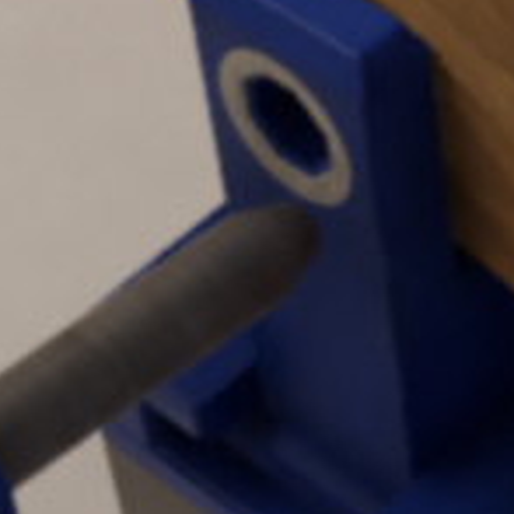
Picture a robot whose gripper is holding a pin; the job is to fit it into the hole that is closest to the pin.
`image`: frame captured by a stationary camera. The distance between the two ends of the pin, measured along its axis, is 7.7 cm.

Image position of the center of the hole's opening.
[285, 127]
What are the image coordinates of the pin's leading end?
[304, 224]
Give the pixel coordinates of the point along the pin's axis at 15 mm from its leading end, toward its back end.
[158, 326]
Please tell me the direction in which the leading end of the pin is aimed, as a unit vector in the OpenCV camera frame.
[0.79, -0.55, 0.27]
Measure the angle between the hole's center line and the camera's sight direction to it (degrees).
65°
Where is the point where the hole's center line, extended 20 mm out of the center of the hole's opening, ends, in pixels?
[102, 273]
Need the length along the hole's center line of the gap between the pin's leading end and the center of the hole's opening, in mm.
5.2 mm
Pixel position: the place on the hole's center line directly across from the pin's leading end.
[238, 164]
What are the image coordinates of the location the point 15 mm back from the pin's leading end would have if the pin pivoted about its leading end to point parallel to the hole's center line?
[166, 337]
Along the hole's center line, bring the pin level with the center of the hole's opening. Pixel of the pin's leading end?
[351, 186]
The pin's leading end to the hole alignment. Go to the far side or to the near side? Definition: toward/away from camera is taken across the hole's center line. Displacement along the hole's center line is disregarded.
far side
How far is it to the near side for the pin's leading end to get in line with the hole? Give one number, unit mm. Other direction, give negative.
-2.7
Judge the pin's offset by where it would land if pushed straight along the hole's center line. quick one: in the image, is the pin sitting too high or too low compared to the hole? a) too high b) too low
b
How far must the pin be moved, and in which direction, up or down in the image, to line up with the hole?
7.0 mm up
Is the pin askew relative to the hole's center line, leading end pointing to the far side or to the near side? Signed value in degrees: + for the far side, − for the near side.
0
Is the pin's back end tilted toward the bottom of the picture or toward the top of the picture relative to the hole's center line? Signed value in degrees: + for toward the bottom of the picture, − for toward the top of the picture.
-4
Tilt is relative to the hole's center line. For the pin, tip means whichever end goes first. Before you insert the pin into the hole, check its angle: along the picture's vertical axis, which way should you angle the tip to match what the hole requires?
Up
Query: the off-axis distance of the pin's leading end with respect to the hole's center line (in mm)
7.5 mm
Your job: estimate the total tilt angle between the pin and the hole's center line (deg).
4°
